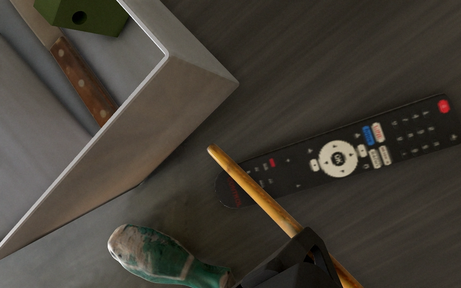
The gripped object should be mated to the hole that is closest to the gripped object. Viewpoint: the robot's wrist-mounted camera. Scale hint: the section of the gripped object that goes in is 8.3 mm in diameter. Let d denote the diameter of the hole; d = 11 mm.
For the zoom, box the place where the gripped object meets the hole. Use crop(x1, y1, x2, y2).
crop(60, 0, 340, 280)
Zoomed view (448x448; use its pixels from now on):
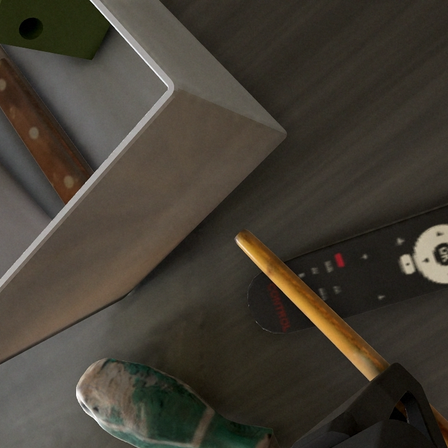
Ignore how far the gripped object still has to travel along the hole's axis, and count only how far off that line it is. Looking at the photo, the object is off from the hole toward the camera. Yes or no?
No
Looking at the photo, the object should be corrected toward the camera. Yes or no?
Yes
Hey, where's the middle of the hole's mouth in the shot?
[31, 28]
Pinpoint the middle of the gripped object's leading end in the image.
[239, 233]
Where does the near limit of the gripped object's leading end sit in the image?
[238, 232]
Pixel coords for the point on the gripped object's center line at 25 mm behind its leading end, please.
[281, 275]
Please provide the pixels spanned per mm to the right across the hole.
2.2
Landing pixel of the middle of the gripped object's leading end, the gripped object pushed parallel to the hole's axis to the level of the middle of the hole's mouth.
[40, 26]
